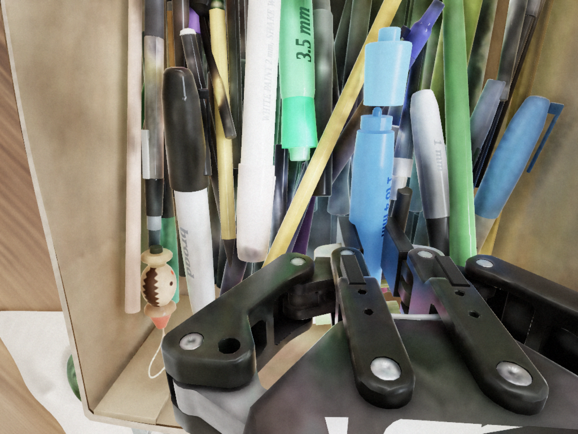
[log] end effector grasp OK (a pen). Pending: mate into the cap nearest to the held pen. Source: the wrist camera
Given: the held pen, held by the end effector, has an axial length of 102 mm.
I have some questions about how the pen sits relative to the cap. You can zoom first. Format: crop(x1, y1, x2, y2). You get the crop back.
crop(310, 80, 440, 210)
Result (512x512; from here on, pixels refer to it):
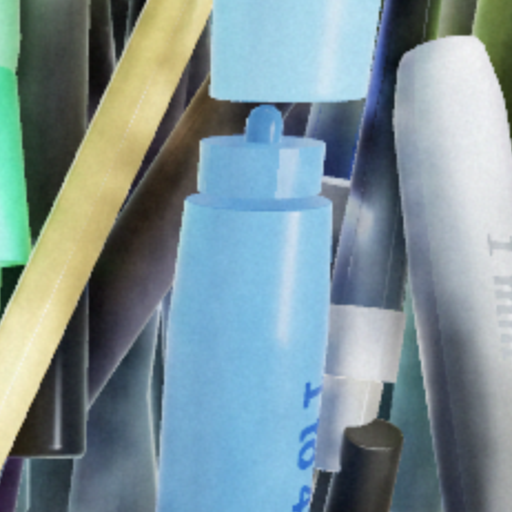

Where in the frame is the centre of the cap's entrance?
[286, 96]

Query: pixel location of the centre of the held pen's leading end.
[265, 104]

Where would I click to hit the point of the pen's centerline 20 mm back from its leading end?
[250, 294]

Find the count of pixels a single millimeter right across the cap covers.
9.9

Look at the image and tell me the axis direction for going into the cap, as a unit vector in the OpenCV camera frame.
[-0.02, -0.93, -0.37]

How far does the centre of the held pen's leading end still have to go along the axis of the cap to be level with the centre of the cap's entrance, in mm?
0.8 mm

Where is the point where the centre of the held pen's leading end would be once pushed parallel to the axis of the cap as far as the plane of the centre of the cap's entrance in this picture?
[266, 97]
